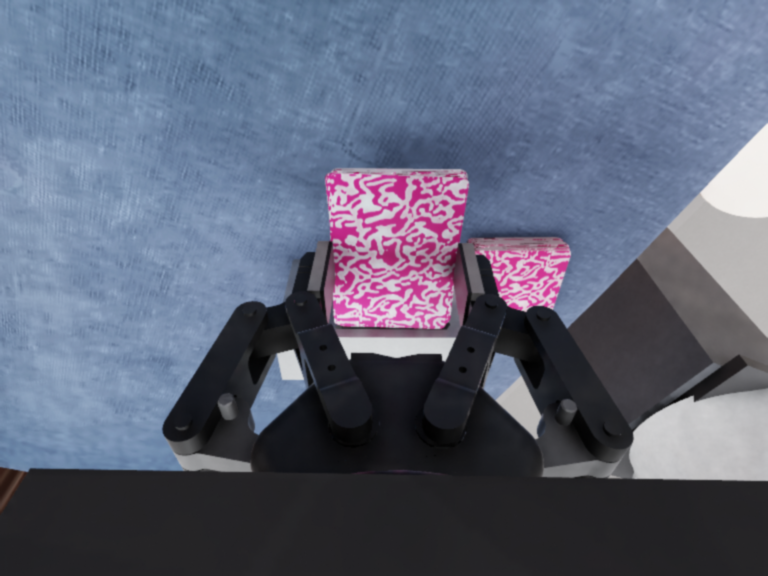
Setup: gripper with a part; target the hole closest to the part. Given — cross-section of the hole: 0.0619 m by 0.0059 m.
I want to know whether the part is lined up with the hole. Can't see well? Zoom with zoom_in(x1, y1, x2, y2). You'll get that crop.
zoom_in(280, 160, 520, 400)
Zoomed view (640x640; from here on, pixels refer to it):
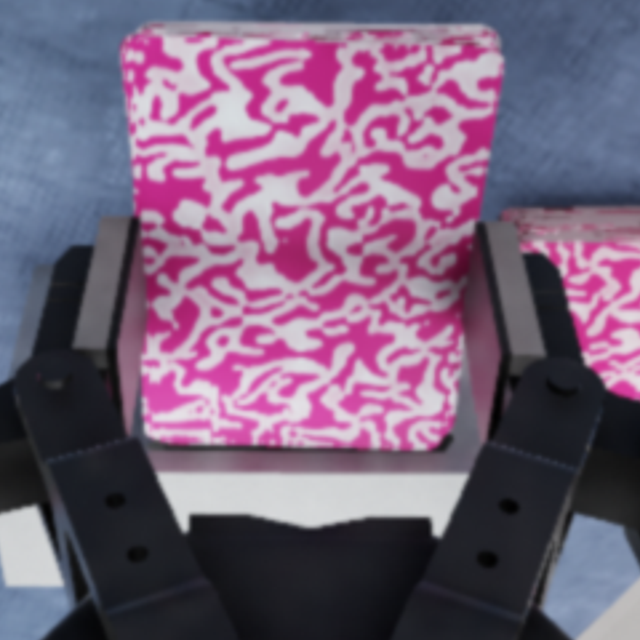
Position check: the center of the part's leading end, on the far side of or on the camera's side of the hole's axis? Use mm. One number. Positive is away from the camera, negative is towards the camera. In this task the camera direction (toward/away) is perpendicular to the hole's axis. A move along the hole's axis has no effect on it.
-1
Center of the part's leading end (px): [299, 440]
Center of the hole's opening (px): [300, 441]
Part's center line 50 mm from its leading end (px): [305, 235]
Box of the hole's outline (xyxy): [145, 430, 453, 452]
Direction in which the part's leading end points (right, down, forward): [-0.01, 0.76, 0.65]
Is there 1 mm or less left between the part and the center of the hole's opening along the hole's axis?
Yes
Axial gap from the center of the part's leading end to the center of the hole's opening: 1 mm
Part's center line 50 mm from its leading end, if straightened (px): [308, 234]
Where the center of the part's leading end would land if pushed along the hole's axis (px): [299, 443]
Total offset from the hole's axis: 1 mm
